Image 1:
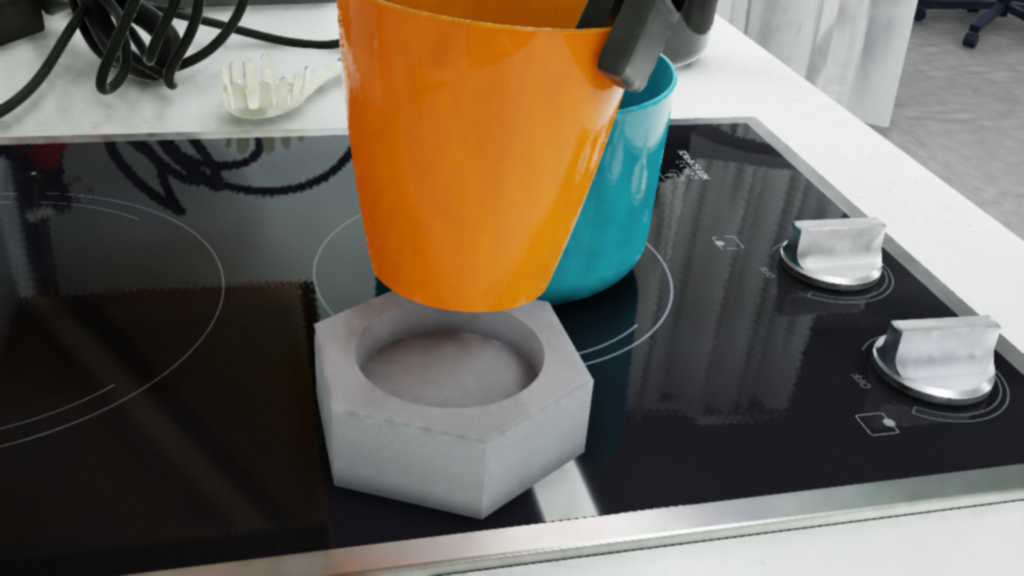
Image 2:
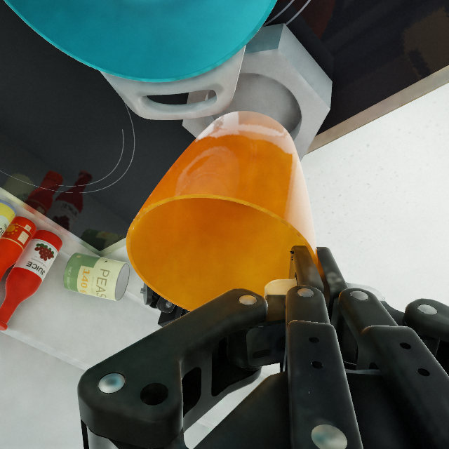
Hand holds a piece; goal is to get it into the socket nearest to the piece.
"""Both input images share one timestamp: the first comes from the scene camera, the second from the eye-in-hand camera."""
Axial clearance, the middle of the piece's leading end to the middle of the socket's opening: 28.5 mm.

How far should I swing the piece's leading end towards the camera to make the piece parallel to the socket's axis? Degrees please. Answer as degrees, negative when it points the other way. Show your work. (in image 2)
If it were straight, the piece would be seen about 42° from end-on
It's seen about 37° from end-on
Its back end leans 42 - 37 = 5° nearer to the camera, so its leading end points further from the camera
Answer: 5
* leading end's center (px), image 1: (460, 271)
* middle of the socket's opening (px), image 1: (450, 349)
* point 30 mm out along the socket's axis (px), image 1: (454, 263)
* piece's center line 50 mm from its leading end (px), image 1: (479, 101)
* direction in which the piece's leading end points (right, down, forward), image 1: [-0.12, 0.89, 0.45]
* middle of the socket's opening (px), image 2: (251, 118)
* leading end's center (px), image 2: (247, 152)
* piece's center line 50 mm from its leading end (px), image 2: (231, 218)
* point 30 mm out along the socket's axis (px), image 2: (242, 152)
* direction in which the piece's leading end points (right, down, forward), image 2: [0.19, -0.71, 0.68]
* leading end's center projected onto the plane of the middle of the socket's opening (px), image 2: (256, 119)
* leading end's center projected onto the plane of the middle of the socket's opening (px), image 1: (456, 353)

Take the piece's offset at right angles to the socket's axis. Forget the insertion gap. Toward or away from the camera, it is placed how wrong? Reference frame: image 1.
Too much toward the camera

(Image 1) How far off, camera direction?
2.0 mm too close to the camera.
